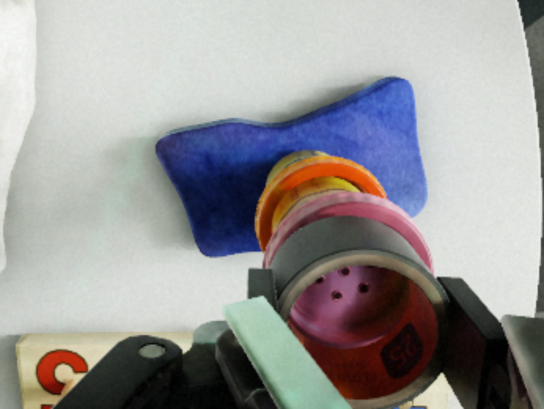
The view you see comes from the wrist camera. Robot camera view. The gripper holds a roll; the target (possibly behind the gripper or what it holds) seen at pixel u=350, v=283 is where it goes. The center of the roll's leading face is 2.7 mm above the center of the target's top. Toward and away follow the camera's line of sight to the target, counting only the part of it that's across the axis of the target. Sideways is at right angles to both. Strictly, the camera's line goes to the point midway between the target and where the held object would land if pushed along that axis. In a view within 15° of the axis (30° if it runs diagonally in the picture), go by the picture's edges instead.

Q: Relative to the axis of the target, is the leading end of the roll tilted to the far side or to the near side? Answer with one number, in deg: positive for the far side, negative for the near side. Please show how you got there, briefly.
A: If it were straight, the roll would be seen about 27° from end-on
It's seen about 26° from end-on
Its tail end leans 27 - 26 = 1° to the near side, so its leading end points to the far side
So: +1
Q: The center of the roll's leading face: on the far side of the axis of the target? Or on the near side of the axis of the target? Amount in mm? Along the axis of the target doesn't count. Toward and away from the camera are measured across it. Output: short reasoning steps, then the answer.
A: Leading end at [344, 290], target at [350, 283]
Gap along the axis ≈ 2.7 mm
Pushed straight on, it lands at [343, 286]
Its miss has a component of 0.3 px to the far side
Scale that way ≈ 3.1 px/mm
Offset = 0.3 / 3.1 = 0.1 mm
So: Far side, 0.1 mm
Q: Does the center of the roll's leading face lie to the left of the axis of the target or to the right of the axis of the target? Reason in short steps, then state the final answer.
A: Leading end at [344, 290], target at [350, 283]
Gap along the axis ≈ 2.7 mm
Pushed straight on, it lands at [343, 286]
Its miss has a component of 8.0 px left
Scale that way ≈ 3.41 px/mm
Offset = 8.0 / 3.41 = 2.3 mm
So: Left
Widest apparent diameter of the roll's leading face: 160 px
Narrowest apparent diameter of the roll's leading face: 145 px
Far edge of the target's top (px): [381, 351]
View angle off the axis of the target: 27°
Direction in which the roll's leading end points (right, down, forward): [0.03, -0.26, 0.96]
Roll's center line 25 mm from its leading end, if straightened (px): [363, 333]
